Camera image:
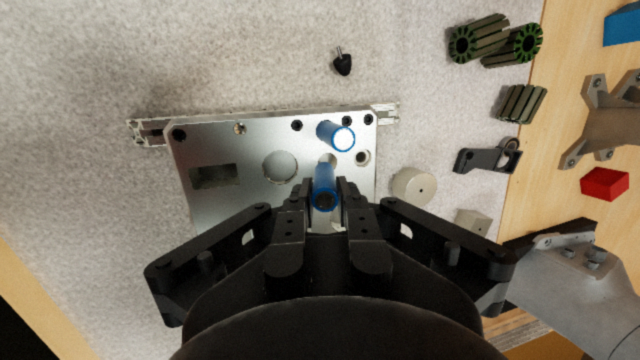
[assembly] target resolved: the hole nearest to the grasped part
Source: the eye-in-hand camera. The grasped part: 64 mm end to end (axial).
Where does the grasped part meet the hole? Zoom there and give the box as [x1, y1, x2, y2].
[290, 110, 390, 210]
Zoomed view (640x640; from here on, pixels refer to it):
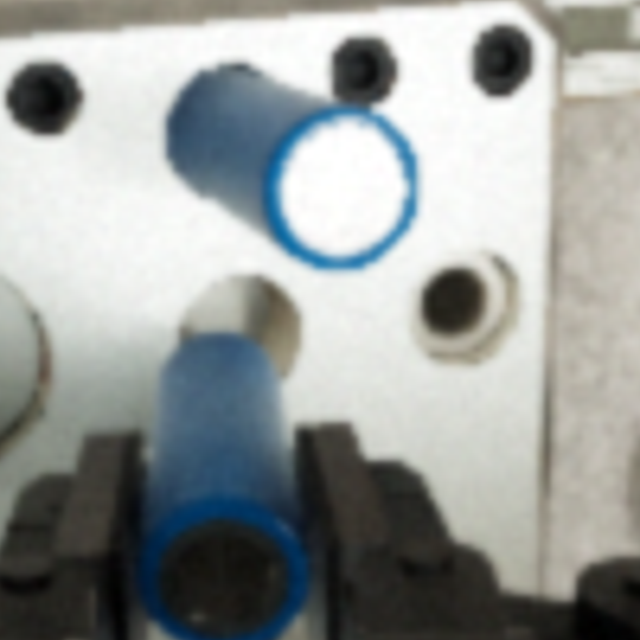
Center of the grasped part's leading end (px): (218, 389)
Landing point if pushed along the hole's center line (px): (213, 382)
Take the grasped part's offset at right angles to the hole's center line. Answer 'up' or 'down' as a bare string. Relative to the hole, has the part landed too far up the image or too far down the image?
down
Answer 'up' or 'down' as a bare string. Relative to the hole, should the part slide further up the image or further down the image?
up
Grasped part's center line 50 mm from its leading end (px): (222, 526)
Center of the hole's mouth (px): (240, 338)
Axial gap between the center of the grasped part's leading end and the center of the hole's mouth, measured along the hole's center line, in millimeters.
Hard to tell from this far: about 0 to 9 mm. A closer look would help.
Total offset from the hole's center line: 7.7 mm
